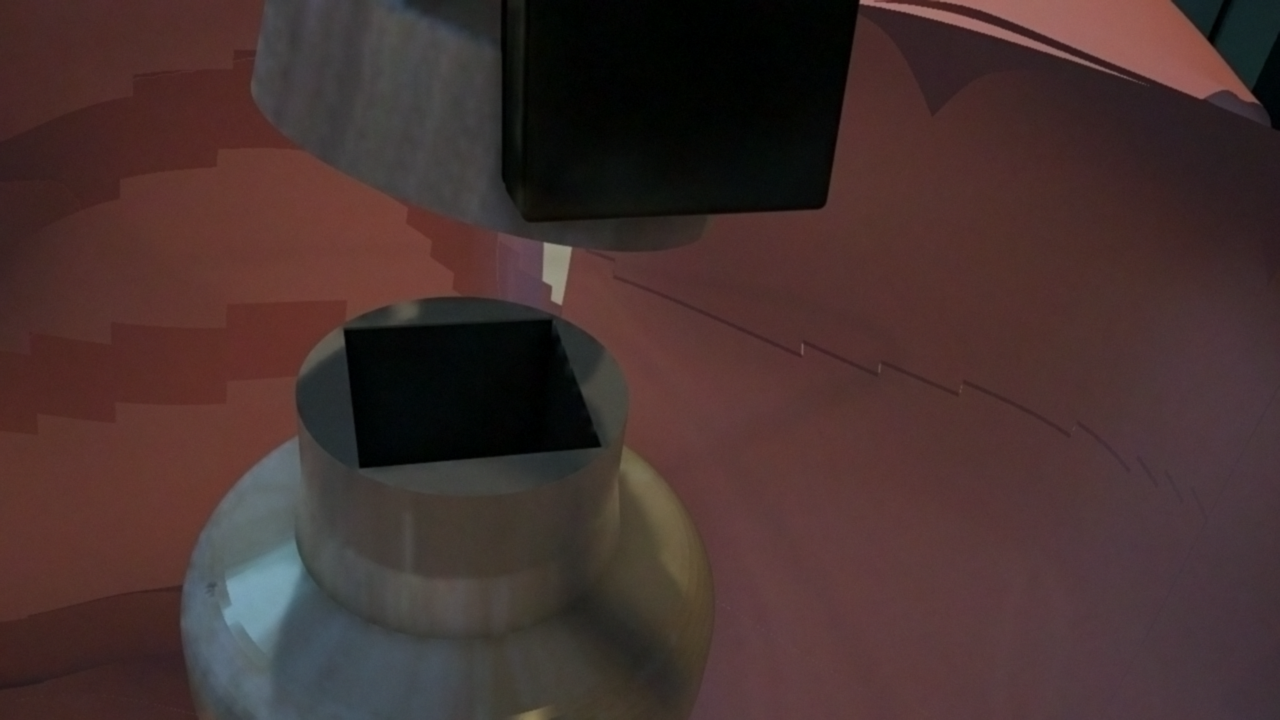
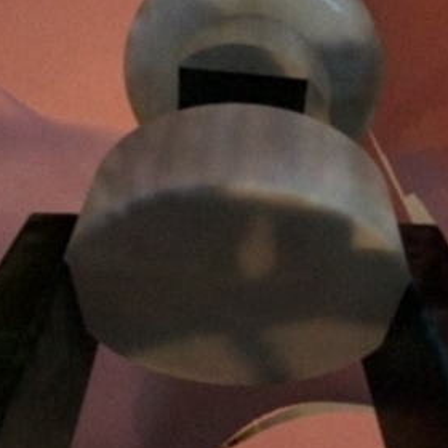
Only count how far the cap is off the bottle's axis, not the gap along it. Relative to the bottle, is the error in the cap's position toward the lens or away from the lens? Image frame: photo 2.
Away from the lens

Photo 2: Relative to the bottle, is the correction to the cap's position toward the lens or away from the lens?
Toward the lens

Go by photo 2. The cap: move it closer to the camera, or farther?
Closer

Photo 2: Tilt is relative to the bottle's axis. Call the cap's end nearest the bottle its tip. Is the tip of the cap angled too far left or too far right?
Too far left

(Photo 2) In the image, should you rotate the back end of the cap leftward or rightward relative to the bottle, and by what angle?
Leftward, 4.7°

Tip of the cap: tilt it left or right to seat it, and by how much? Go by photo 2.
Right by 4.7°

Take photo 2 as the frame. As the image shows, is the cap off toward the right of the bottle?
Yes

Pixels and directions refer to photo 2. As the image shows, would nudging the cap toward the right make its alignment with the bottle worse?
Yes

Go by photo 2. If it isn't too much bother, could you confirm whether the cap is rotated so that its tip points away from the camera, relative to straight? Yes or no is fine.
No
